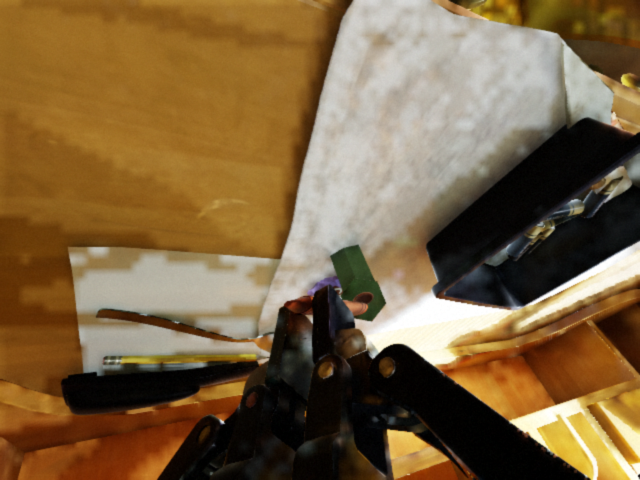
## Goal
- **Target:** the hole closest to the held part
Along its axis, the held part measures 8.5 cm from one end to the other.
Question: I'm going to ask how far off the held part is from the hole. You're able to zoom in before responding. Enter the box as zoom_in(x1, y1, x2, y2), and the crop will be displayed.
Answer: zoom_in(330, 260, 430, 360)
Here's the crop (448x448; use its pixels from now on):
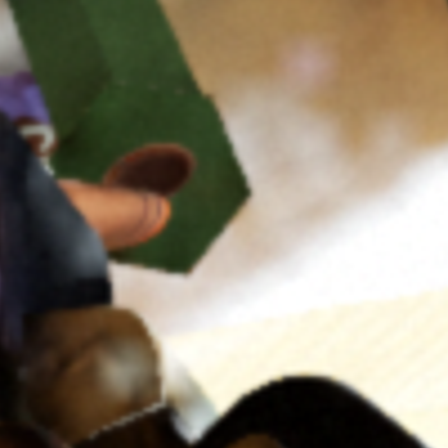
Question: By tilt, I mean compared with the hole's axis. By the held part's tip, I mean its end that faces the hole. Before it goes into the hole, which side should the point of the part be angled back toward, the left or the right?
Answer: It should be angled back toward the left.
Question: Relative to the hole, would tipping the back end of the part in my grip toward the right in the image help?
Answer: Yes
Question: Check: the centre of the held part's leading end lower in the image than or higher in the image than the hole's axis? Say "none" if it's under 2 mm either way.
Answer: lower
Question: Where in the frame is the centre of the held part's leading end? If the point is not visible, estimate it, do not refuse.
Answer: (131, 220)
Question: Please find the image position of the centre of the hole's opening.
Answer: (148, 176)
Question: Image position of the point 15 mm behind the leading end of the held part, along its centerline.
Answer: (94, 217)
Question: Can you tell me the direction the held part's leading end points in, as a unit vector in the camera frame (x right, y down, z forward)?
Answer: [0.43, 0.22, 0.87]
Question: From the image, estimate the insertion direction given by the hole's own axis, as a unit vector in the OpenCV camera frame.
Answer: [0.17, 0.22, 0.96]
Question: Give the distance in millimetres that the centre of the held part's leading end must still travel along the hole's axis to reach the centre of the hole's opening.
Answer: Can't tell exactly from nearly end-on: roughly 4 to 26 mm. A look from the side would settle it.
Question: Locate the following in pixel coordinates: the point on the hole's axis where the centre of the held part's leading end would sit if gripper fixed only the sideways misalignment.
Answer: (144, 173)
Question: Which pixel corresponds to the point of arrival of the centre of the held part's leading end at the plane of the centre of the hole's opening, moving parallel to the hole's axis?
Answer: (135, 220)
